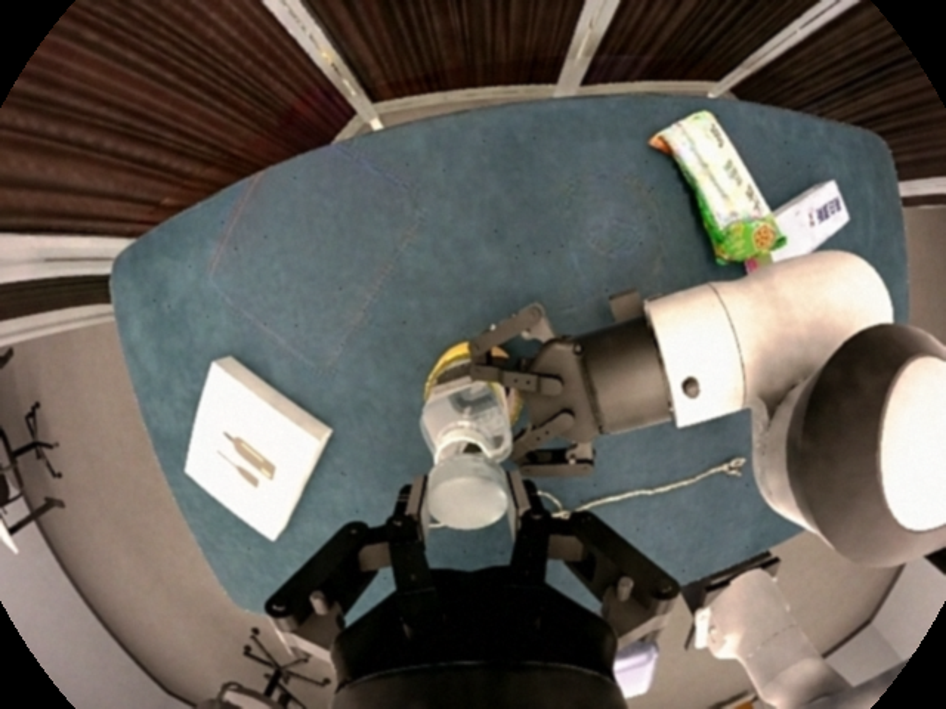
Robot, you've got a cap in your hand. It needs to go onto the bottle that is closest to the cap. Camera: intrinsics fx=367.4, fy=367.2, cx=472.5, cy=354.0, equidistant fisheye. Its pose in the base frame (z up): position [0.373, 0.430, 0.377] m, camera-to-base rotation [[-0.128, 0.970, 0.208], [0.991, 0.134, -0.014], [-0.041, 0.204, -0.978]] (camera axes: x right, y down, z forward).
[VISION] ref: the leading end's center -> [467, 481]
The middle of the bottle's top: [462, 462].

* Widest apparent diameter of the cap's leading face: 77 px
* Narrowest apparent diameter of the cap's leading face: 53 px
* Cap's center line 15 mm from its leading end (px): [468, 502]
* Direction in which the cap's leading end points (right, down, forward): [-0.05, -0.44, 0.90]
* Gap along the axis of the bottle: 30.9 mm
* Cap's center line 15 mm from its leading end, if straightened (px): [465, 496]
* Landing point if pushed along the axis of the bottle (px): [469, 454]

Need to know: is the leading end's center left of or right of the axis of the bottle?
Right

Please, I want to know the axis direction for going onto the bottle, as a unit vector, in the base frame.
[0.00, 0.00, -1.00]

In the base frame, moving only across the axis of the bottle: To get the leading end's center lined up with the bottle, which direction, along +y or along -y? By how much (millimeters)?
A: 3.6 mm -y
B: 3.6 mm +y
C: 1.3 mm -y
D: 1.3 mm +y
A

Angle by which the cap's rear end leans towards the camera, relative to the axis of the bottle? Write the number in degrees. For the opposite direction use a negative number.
-14

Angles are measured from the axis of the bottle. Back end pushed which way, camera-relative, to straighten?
Toward the camera.

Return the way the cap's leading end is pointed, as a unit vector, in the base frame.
[-0.23, -0.12, -0.97]

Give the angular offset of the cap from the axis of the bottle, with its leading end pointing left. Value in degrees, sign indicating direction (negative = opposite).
7

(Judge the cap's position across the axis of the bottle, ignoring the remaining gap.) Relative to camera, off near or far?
Near

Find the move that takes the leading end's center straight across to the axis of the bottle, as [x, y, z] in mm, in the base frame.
[6.5, -3.6, 0.0]
